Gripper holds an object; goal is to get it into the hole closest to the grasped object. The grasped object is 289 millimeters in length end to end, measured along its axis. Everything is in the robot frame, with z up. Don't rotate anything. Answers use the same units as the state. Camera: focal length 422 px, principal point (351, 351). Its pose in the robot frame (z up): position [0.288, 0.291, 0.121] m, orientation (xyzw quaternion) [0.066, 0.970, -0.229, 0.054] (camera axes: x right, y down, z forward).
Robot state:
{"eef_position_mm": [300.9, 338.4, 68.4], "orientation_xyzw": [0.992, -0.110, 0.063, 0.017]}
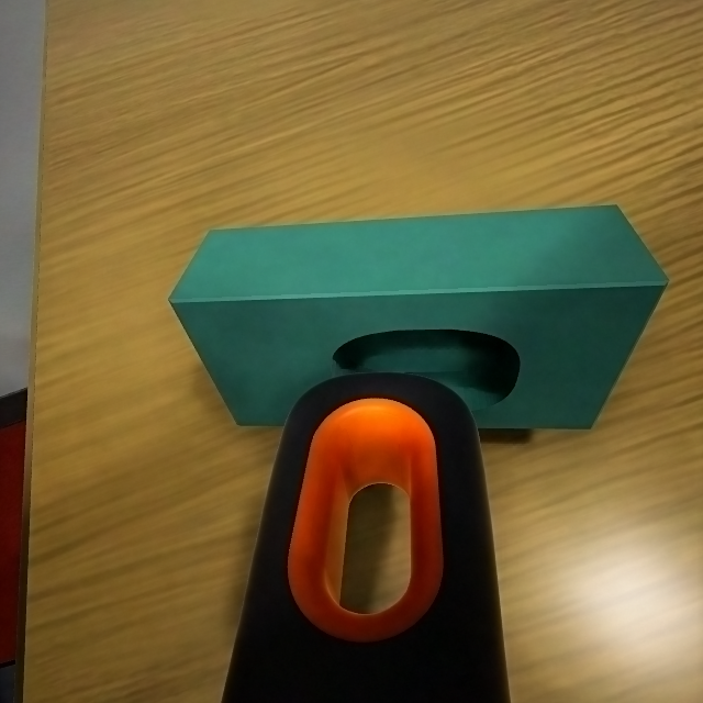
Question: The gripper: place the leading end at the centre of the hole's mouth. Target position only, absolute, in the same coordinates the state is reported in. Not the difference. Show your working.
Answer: Now at [300.9, 338.4, 68.4]
Move by [-8.7, -1.5, 2.7]
x: 300.9 - 8.7 = 292.2
y: 338.4 - 1.5 = 336.9
z: 68.4 + 2.7 = 71.1
Final answer: [292.2, 336.9, 71.1]

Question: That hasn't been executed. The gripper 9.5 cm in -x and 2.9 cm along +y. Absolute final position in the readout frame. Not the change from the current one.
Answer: [205.9, 367.4, 68.4]
